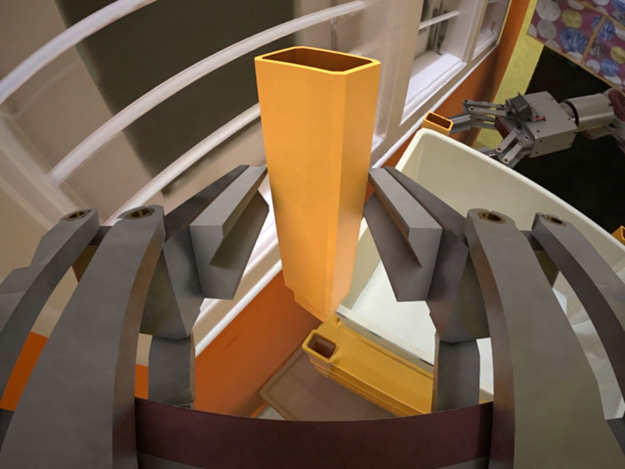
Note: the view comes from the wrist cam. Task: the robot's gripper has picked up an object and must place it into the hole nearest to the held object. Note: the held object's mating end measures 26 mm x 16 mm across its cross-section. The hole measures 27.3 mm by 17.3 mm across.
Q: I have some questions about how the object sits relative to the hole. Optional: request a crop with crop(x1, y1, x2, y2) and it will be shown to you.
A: crop(210, 180, 410, 380)
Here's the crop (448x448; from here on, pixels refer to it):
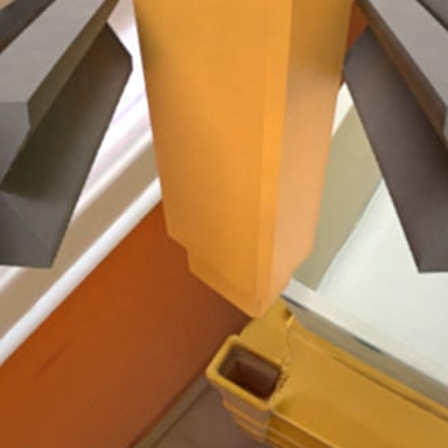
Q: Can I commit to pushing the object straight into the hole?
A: No. Swing the object's upper end 12.1 degrees toward the bottom of the picture, pivoting on its lower end. Roll it 6.8 degrees counterclockwise, as seen from its upper end. Move the object 7.4 mm toward the bottom of the picture. Then push it straight in.
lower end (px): (238, 274)
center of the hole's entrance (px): (248, 372)
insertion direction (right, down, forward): [0.04, 0.50, 0.87]
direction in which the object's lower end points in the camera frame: [0.01, 0.67, 0.75]
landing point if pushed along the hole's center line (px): (247, 358)
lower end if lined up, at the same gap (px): (239, 299)
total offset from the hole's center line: 7.4 mm
